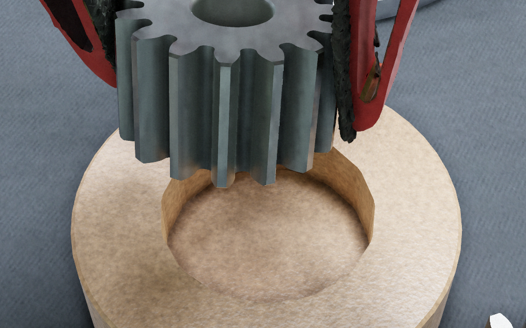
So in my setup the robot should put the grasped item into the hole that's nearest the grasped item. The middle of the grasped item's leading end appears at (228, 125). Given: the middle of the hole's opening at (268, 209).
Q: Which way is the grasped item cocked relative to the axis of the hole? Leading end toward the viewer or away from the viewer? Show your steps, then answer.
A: Leading end at (228, 125)
20 mm back along its center line: (231, 33)
If it were straight, that would be at (224, 51)
The difference has a component of 20.9 px away from the viewer
At about 3.84 px/mm, that's 20.9 / 3.84 = 5.4 mm
Its rear end leans asin(5.4 / 20) = 16° that way, so its leading end points toward the viewer
=> Toward
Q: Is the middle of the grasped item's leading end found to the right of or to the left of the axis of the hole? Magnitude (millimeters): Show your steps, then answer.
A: Leading end at (228, 125), hole at (268, 209)
Gap along the axis ≈ 27.5 mm
Pushed straight in, it lands at (232, 207)
Its miss has a component of 35.4 px to the left
Scale that way ≈ 4.54 px/mm
Offset = 35.4 / 4.54 = 7.8 mm
=> 7.8 mm left
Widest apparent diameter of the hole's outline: 213 px
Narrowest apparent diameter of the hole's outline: 172 px
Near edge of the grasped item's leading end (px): (230, 189)
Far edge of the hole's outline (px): (264, 128)
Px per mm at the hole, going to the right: 4.5
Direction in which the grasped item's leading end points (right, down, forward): [-0.08, 0.79, 0.60]
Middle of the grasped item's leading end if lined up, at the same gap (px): (268, 127)
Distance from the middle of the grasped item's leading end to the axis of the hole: 7.9 mm
